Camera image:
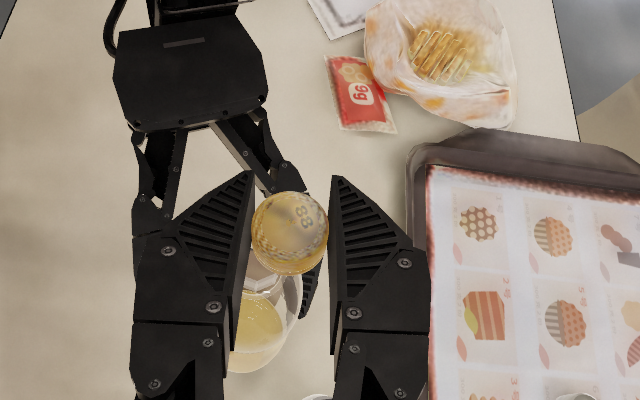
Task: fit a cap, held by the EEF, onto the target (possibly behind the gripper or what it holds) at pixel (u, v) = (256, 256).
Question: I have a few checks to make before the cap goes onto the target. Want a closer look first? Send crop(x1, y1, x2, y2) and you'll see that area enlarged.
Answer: crop(190, 160, 400, 370)
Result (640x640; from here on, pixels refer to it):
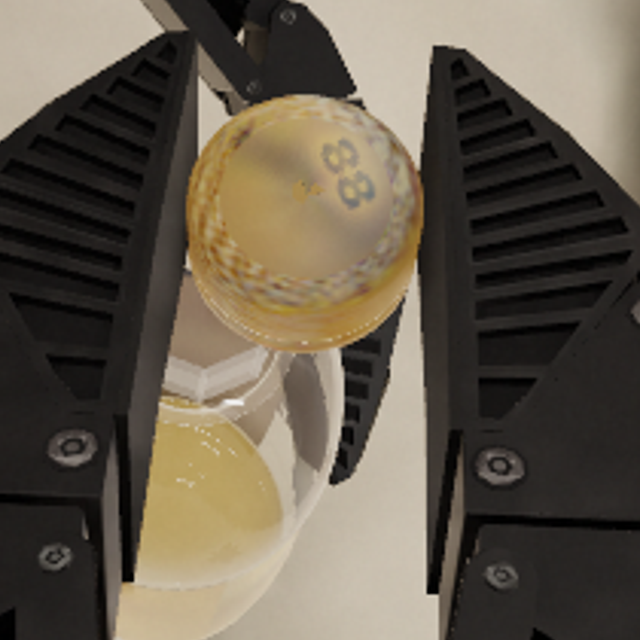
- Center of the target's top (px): (204, 294)
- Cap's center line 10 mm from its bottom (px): (305, 216)
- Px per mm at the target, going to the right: 6.8
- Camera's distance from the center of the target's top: 23.4 cm
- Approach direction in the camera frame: [-0.17, 0.43, 0.89]
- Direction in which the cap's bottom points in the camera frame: [-0.08, 0.43, 0.90]
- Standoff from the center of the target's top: 24 mm
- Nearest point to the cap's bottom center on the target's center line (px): (214, 237)
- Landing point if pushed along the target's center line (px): (285, 301)
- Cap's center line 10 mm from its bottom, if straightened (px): (311, 217)
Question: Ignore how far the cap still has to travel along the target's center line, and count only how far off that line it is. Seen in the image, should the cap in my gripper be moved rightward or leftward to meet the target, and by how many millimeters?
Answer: Leftward, 12 mm
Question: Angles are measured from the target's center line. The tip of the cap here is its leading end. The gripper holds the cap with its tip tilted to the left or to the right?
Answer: The tip is tilted to the right.
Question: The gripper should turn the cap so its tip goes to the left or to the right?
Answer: So the tip goes to the left.
